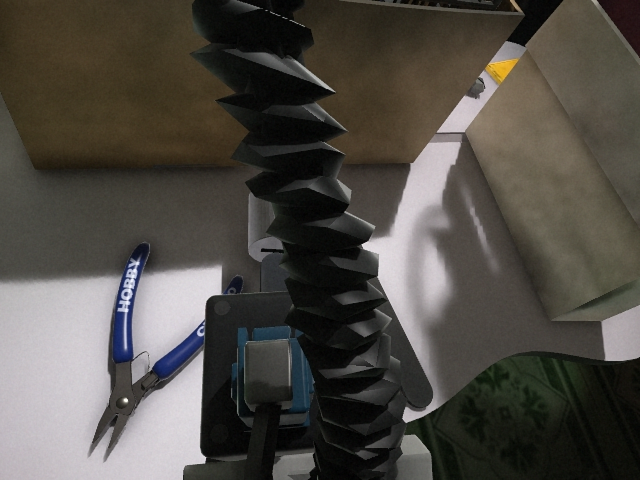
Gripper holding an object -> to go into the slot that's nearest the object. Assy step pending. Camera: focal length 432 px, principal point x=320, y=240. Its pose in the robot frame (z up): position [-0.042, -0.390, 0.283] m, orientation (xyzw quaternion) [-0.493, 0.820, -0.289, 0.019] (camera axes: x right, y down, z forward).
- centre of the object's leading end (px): x=278, y=254
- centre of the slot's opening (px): x=278, y=251
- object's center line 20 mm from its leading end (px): x=278, y=281
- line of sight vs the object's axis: 54°
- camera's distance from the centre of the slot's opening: 27.9 cm
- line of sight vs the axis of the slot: 62°
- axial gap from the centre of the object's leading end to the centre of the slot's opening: 8 mm
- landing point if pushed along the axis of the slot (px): x=277, y=242
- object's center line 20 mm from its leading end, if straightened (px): x=279, y=284
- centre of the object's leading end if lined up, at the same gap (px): x=279, y=262
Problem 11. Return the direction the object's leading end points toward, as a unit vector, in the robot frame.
[0.87, -0.48, -0.13]
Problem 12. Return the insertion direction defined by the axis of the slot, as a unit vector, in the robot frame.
[0.89, -0.46, 0.00]
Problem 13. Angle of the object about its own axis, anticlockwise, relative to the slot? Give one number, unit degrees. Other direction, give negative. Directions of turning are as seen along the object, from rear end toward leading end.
-3
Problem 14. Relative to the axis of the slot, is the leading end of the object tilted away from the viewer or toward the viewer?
away
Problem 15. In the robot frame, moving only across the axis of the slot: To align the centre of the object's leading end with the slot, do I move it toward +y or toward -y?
-y
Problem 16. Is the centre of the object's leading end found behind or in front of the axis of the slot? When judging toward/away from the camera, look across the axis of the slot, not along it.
in front
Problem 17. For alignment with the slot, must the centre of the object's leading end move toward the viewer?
no
